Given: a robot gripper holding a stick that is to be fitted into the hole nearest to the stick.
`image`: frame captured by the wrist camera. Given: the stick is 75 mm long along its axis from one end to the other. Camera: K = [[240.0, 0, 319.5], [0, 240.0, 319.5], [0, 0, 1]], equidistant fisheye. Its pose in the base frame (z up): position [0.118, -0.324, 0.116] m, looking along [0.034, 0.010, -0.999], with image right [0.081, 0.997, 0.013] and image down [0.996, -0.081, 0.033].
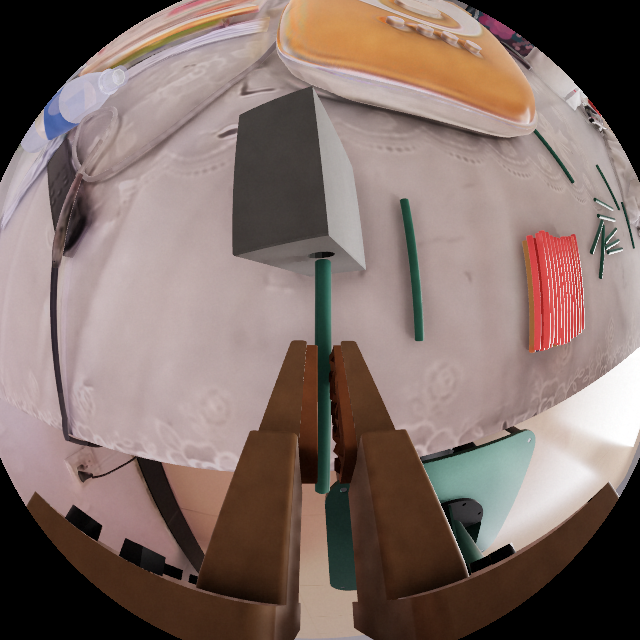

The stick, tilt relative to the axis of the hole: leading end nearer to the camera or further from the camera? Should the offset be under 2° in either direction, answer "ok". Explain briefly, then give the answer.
If it were straight, the stick would be seen about 78° from end-on
It's seen about 71° from end-on
Its back end leans 78 - 71 = 7° nearer to the camera, so its leading end points further from the camera
Answer: Further
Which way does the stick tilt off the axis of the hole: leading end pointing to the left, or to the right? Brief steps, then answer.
Leading end at [322, 261]
50 mm back along its center line: [322, 424]
If it were straight, that would be at [335, 417]
The difference has a component of 12.6 px to the left
At about 3.18 px/mm, that's 12.6 / 3.18 = 4.0 mm
Its back end leans asin(4.0 / 50) = 5° that way, so its leading end points to the right
Answer: Right
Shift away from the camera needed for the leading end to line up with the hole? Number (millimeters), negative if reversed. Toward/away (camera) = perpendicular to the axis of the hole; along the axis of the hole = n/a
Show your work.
Leading end at [322, 261], hole at [321, 255]
Gap along the axis ≈ 1.9 mm
Pushed straight in, it lands at [322, 255]
Its miss has a component of 0.0 px nearer to the camera
Scale that way ≈ 0.75 px/mm
Offset = 0.0 / 0.75 = 0.0 mm
Answer: 0.0
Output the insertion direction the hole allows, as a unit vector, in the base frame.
[-1.00, 0.00, 0.00]
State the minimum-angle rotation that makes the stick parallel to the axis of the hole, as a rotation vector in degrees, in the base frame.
[0, 7, 5]
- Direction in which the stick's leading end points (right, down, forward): [0.00, -1.00, 0.08]
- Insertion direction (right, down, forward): [-0.08, -1.00, -0.03]
